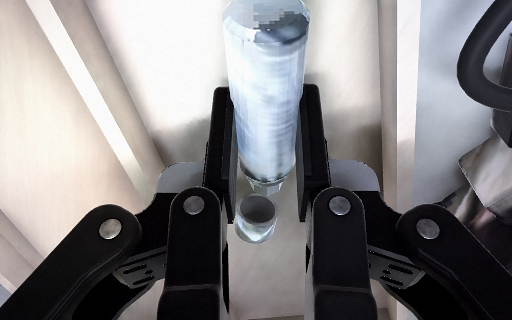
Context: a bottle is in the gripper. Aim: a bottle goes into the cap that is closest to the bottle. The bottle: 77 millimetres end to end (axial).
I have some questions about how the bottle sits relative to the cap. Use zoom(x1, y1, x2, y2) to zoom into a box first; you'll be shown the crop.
zoom(140, 90, 340, 290)
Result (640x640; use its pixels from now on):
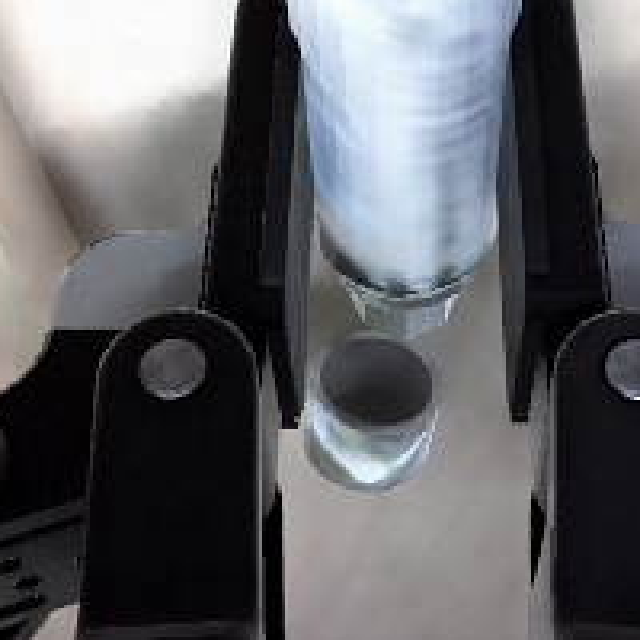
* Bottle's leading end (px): (403, 292)
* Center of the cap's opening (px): (376, 380)
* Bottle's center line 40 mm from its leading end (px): (403, 74)
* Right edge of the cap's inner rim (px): (433, 393)
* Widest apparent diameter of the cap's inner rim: 114 px
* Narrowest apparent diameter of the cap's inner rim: 87 px
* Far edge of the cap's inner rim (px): (385, 339)
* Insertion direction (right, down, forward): [-0.13, 0.73, 0.67]
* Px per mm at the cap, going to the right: 7.7
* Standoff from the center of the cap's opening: 0.0134 m
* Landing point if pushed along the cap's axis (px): (388, 362)

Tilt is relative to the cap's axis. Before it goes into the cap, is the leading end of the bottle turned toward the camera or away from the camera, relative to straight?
away

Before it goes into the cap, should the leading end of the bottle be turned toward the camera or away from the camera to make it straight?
toward

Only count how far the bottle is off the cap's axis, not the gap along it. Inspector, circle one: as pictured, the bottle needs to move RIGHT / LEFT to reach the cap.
Left

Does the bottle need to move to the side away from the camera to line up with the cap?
No

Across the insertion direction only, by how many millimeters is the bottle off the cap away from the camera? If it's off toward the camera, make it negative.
+3.5 mm
